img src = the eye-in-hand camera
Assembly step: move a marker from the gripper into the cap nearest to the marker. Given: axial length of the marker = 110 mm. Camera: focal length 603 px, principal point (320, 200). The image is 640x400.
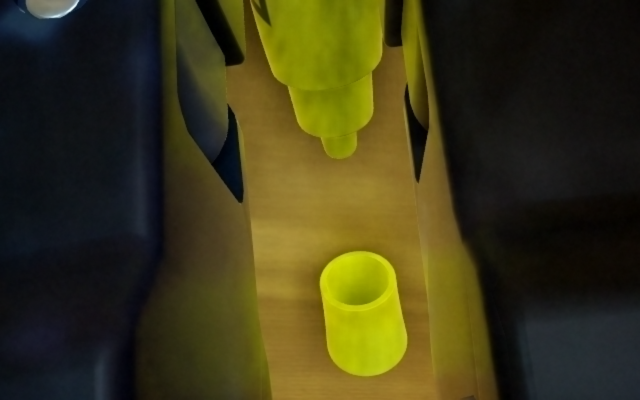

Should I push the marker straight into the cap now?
Yes. It's lined up and straight, so push it straight in.
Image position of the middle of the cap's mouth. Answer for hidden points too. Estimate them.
(357, 279)
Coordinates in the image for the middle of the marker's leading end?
(342, 157)
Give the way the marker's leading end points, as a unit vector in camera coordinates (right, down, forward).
[0.15, 0.70, 0.70]
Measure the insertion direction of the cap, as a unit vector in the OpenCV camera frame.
[0.14, 0.72, 0.68]
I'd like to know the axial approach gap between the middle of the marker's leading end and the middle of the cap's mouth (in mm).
34.6
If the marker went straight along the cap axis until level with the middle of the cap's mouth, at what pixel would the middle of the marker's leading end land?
(361, 286)
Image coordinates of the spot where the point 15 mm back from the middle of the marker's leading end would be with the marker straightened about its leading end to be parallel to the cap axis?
(330, 80)
